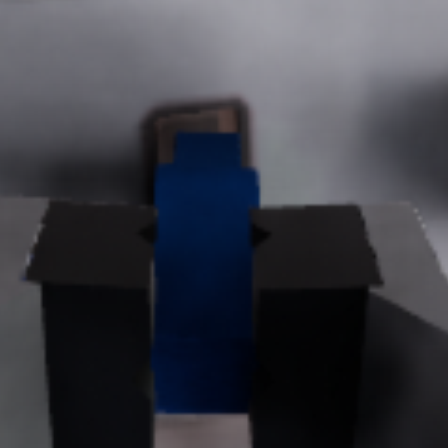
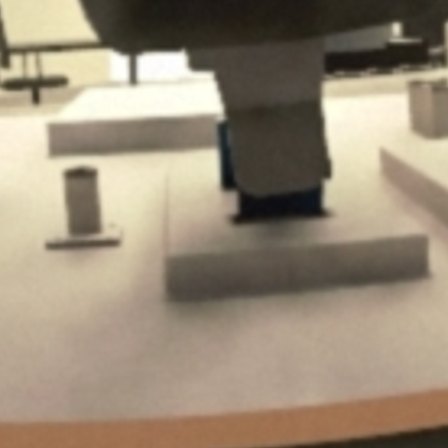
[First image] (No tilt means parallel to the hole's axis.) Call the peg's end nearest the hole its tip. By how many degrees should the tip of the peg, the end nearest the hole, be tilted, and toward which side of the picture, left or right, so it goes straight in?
12° to the left
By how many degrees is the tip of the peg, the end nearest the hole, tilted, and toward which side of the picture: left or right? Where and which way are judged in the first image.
12° to the right
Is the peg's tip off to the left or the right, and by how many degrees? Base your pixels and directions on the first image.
The right, 12°
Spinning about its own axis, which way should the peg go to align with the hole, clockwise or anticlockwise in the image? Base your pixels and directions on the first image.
It should go anticlockwise.
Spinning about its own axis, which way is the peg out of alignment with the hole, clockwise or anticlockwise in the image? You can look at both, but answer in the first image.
It's out clockwise.
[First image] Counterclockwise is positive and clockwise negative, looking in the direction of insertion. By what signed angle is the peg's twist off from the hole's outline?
-3°
